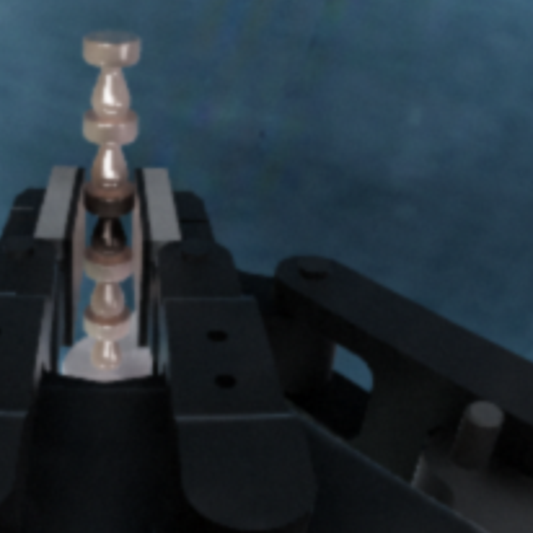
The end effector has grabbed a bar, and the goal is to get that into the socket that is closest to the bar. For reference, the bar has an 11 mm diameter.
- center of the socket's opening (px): (133, 364)
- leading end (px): (106, 364)
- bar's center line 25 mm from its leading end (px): (108, 278)
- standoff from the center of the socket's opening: 1 mm
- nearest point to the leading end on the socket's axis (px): (133, 360)
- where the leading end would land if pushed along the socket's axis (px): (106, 368)

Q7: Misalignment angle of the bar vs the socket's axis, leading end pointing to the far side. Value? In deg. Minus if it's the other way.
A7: 3

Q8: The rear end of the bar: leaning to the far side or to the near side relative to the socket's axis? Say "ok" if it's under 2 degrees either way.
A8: near side

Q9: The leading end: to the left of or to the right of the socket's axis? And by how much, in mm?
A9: left, 7 mm

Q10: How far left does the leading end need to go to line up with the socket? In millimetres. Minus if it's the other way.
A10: -7

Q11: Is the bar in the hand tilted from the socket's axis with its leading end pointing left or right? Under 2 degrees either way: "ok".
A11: ok

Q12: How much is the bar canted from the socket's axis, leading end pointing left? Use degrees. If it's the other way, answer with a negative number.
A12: 0
